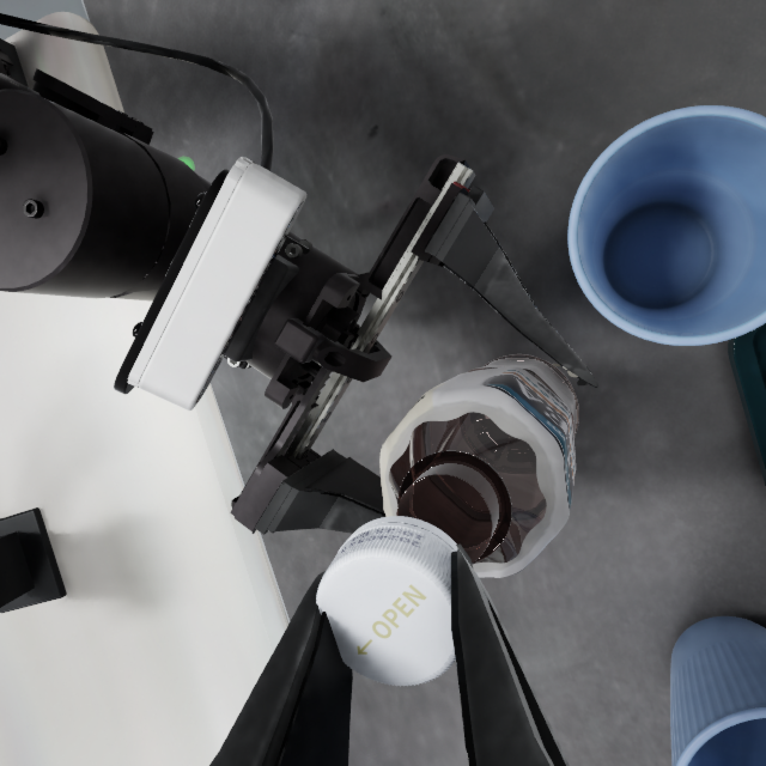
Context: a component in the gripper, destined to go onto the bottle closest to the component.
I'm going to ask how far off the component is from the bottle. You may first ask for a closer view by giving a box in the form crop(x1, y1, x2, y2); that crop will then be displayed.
crop(270, 440, 570, 740)
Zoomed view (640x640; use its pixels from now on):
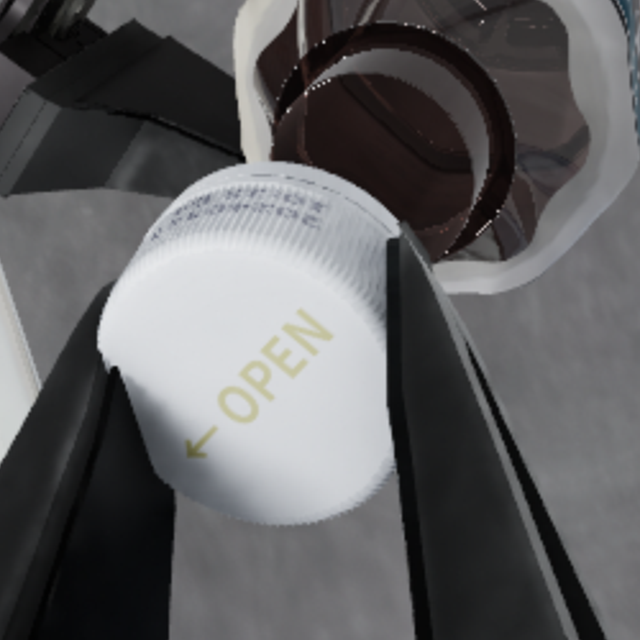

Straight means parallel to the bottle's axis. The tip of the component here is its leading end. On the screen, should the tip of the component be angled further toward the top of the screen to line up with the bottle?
No

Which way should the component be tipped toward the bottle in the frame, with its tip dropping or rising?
dropping

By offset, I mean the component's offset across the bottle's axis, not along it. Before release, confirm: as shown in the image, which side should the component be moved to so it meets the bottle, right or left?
Right

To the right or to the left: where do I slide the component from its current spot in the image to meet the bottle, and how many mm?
To the right, 2.9 mm

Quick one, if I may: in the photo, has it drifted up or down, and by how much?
Down, 5.0 mm

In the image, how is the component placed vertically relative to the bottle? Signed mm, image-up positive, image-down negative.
-5.0 mm
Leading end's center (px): [288, 298]
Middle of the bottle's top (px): [369, 176]
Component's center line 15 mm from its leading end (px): [248, 386]
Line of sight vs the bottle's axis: 21°
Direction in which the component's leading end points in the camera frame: [0.27, -0.24, 0.93]
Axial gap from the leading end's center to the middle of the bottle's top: 25.5 mm
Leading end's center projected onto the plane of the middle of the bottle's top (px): [344, 215]
